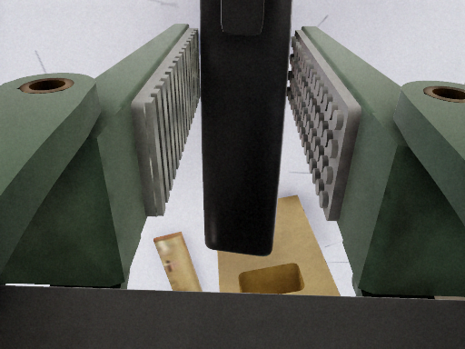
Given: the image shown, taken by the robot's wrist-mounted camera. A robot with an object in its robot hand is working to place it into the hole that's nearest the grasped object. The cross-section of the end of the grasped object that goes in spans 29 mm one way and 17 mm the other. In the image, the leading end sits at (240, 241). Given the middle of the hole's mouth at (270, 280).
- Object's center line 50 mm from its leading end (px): (243, 137)
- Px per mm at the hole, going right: 2.1
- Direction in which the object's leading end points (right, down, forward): [-0.01, 0.85, 0.52]
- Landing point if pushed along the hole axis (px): (249, 282)
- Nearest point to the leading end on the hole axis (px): (263, 239)
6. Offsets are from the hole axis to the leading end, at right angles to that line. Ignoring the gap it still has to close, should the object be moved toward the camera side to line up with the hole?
Yes
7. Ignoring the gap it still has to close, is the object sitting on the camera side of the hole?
No
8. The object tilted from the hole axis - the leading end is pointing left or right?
Left
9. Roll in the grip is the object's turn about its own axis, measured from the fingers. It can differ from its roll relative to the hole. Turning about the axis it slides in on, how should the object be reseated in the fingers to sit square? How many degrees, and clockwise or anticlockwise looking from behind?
9 degrees anticlockwise
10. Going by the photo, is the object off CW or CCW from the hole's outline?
It's off 15° CW.
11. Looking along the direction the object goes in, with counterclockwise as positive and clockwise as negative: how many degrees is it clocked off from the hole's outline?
-15°
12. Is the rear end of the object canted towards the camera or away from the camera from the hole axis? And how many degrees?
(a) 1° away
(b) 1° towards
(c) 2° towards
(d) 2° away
c
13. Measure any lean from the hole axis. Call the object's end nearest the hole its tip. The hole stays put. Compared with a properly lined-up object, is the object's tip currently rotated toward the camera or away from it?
The tip is rotated 2° away from the camera.
